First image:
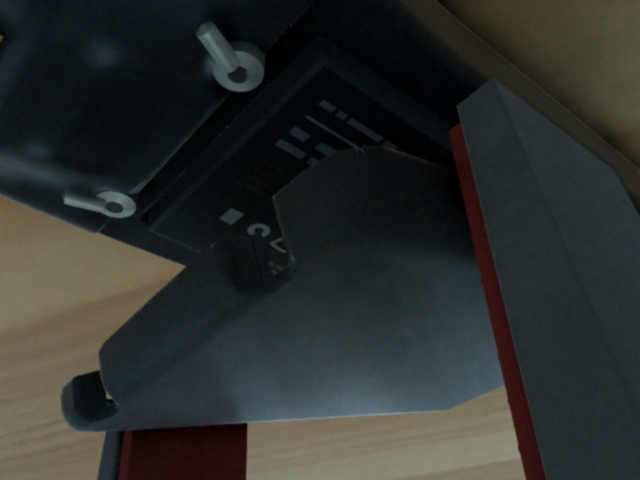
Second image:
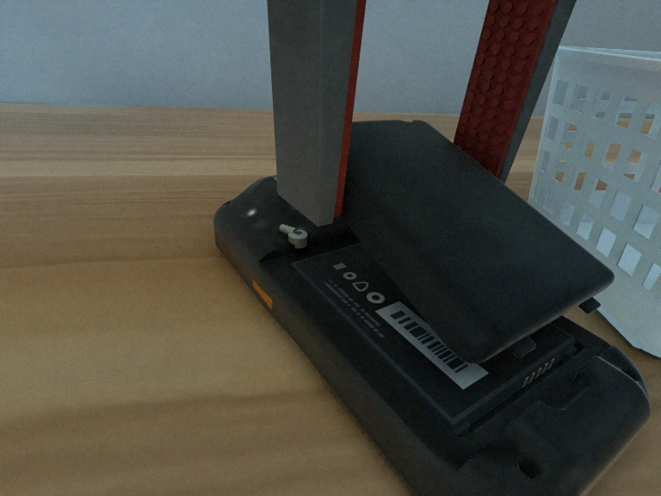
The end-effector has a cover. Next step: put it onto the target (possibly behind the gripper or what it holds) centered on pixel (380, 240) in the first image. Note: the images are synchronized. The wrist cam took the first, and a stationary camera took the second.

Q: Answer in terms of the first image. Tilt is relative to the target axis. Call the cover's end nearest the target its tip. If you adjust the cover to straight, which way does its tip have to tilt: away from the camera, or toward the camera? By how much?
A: Away from the camera, 11 degrees
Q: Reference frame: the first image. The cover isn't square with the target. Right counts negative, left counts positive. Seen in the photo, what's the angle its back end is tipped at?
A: -13°
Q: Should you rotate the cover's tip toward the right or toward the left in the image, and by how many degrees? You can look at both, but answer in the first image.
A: Toward the right, 13°
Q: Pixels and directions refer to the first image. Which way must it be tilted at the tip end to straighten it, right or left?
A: right
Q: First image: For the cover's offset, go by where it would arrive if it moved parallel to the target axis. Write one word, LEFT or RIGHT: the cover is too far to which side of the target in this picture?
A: RIGHT
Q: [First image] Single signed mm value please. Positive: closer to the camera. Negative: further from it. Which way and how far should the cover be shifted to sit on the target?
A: -10.6
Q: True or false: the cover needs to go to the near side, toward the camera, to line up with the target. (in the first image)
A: False
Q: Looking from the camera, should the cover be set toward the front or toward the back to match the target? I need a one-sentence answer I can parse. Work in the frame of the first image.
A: It should be set toward the back.
